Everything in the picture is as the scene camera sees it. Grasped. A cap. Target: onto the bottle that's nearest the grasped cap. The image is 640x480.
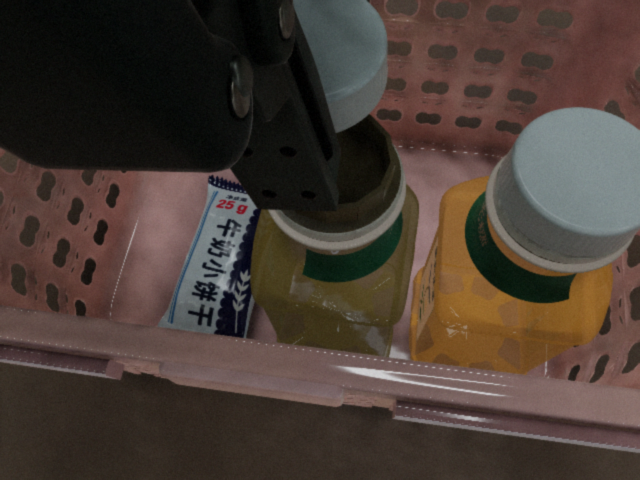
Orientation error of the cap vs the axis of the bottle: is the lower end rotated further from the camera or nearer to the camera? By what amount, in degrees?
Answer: 1° nearer

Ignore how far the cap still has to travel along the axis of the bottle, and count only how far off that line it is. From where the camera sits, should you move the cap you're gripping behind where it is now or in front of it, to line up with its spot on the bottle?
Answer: In front

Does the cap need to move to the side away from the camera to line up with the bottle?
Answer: No

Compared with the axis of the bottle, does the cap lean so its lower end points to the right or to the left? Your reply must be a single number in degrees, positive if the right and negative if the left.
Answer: +1
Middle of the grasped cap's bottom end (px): (311, 75)
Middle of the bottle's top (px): (333, 155)
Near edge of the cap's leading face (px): (314, 138)
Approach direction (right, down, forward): [0.04, 0.40, 0.92]
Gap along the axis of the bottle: 14.5 mm
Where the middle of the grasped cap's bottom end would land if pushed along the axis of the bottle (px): (313, 109)
